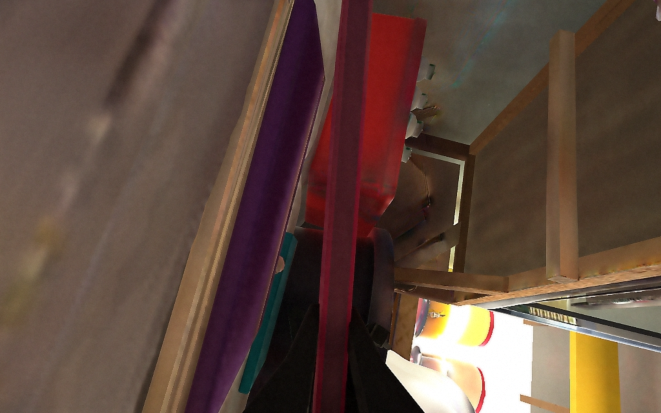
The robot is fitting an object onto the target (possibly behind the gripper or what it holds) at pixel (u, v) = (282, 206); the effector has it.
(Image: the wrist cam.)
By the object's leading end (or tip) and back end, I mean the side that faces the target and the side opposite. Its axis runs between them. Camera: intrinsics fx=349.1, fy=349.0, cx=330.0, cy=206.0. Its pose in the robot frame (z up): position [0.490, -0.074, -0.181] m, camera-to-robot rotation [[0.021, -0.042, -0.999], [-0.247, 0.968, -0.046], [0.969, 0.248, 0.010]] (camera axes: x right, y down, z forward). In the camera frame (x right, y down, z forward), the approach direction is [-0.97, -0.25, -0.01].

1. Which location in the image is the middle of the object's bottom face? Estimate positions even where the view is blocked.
(325, 217)
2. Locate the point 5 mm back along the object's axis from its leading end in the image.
(335, 218)
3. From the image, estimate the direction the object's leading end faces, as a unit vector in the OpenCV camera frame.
[-1.00, -0.07, -0.02]
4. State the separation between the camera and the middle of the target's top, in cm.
22.0 cm
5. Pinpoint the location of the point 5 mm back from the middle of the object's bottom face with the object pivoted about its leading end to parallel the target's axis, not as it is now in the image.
(334, 220)
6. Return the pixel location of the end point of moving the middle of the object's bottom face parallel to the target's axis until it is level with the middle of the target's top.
(274, 204)
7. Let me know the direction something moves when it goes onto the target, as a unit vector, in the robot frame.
[0.00, 0.00, -1.00]
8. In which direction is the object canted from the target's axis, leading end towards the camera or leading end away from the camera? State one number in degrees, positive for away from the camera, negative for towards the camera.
-1
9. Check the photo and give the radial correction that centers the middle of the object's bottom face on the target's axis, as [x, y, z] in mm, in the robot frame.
[-32.1, -0.4, 0.0]
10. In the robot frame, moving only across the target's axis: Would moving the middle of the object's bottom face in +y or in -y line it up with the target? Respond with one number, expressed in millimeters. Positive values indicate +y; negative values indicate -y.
-0.4
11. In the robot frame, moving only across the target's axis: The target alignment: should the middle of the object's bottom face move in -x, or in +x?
-x
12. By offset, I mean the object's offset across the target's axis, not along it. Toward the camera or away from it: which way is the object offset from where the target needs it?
Toward
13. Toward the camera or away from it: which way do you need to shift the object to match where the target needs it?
Away
